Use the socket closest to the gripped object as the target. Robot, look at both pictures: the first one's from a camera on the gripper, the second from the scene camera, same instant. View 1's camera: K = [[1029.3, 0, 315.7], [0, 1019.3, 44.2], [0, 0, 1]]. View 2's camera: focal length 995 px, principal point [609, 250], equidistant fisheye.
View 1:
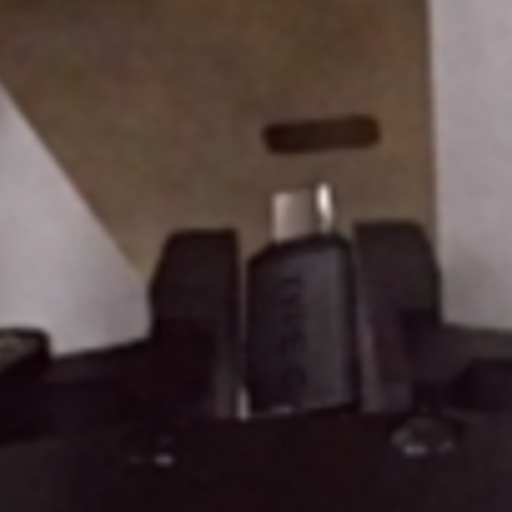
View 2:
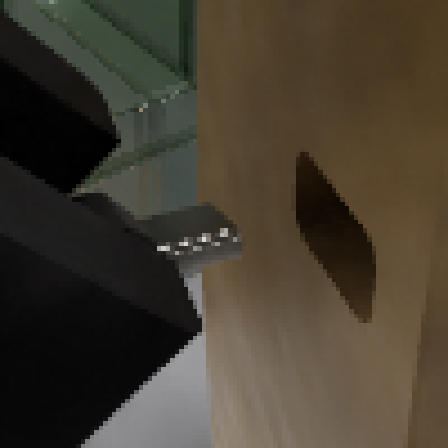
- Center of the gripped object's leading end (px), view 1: [301, 191]
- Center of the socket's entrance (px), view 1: [321, 136]
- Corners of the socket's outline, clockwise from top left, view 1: [257, 124], [378, 113], [382, 146], [268, 157]
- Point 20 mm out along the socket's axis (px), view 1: [329, 291]
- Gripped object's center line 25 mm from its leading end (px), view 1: [310, 406]
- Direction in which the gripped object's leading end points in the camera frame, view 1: [-0.04, -0.83, 0.56]
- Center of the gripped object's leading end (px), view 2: [226, 228]
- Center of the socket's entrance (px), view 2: [331, 234]
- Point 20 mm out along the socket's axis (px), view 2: [79, 299]
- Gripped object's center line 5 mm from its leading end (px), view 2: [164, 243]
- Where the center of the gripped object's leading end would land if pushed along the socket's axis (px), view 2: [318, 206]
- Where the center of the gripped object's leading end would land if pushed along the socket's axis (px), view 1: [299, 134]
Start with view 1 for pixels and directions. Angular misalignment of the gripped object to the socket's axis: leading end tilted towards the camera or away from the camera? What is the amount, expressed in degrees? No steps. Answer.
0°
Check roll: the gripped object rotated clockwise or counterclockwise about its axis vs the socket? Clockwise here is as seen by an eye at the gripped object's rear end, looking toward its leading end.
Counterclockwise
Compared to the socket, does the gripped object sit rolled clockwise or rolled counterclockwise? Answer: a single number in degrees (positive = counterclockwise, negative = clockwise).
19
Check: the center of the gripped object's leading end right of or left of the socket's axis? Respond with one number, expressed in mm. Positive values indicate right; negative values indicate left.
-2.7
